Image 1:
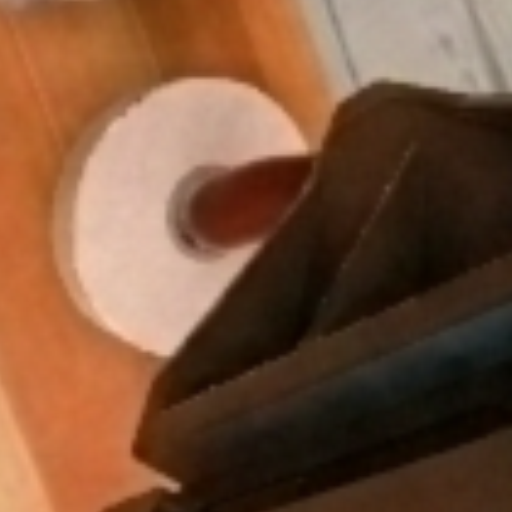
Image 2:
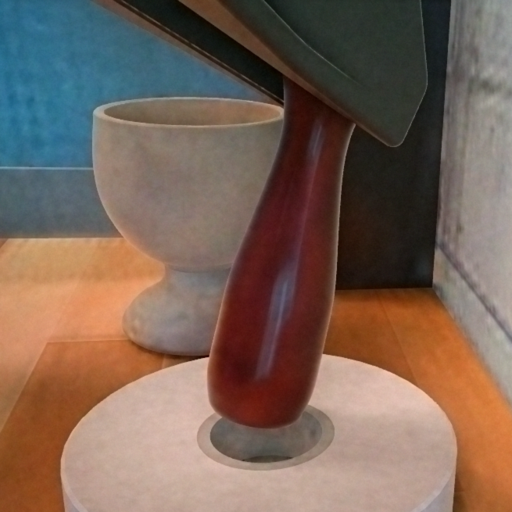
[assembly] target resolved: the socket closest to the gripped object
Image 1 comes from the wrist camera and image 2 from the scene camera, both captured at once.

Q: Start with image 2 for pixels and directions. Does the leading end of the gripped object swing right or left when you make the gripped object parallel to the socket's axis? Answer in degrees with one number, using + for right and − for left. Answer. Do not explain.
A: +13
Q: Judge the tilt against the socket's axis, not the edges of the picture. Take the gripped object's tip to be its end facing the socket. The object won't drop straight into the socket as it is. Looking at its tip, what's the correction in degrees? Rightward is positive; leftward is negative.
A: +13°
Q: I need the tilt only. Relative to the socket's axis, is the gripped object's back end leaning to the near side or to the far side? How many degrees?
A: 9° to the far side
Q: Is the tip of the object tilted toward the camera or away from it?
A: toward
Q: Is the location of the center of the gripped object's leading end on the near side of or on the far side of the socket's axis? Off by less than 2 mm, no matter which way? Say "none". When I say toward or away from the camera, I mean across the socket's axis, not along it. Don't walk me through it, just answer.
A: none
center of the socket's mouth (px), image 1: (210, 212)
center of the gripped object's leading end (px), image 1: (210, 215)
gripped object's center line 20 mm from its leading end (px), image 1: (263, 199)
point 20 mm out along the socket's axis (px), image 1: (252, 217)
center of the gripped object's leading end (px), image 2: (253, 411)
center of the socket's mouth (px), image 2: (266, 431)
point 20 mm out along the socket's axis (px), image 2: (265, 326)
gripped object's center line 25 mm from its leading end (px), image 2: (284, 272)
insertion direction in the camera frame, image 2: [-0.05, 0.94, 0.35]
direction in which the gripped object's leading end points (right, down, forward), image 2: [-0.24, 0.96, 0.15]
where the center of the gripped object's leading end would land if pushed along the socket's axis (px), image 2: (254, 431)
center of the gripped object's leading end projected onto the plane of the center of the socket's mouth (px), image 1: (203, 214)
